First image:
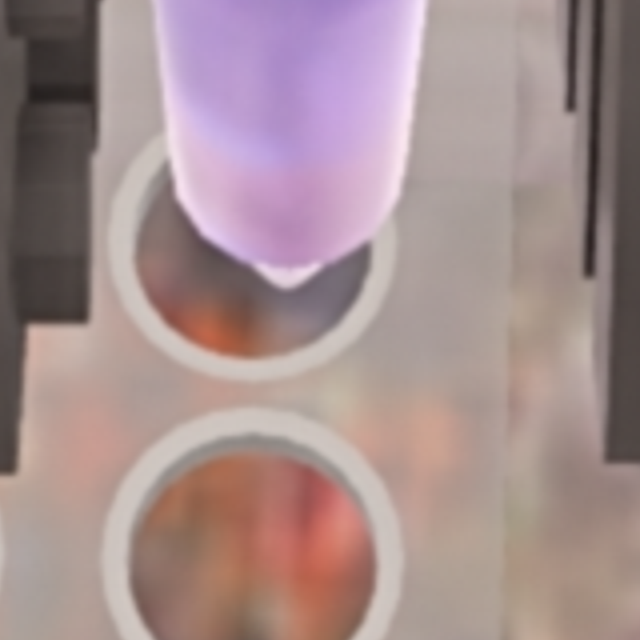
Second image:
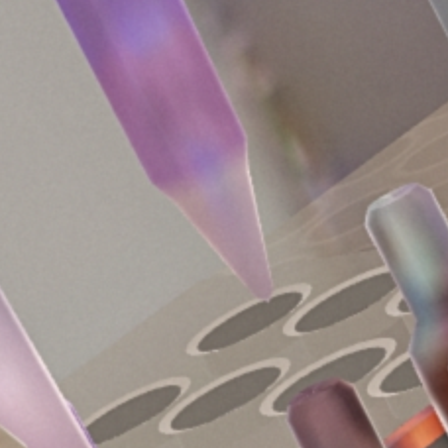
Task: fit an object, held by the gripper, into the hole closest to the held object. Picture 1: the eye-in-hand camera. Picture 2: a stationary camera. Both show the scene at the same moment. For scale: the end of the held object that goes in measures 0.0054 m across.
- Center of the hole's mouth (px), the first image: (252, 238)
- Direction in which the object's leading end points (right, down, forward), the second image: [0.45, 0.86, 0.23]
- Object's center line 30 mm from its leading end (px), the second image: (134, 30)
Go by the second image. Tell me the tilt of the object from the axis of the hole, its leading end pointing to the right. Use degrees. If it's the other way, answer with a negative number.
-1.4
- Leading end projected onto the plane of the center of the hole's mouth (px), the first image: (286, 279)
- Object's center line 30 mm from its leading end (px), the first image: (288, 35)
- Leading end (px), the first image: (286, 273)
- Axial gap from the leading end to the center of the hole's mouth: 0.7 mm
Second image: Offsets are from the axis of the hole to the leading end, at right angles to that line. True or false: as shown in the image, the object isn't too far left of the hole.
True
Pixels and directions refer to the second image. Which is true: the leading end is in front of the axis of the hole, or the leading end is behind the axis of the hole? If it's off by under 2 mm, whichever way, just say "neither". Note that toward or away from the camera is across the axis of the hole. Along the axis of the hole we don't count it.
neither
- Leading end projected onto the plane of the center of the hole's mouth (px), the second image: (272, 308)
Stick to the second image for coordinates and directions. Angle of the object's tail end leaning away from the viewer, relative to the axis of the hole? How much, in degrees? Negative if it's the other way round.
-0.7
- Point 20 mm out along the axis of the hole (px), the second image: (154, 141)
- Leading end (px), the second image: (268, 301)
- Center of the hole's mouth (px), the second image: (248, 319)
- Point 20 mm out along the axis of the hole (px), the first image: (245, 74)
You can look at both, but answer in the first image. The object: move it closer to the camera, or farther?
Farther
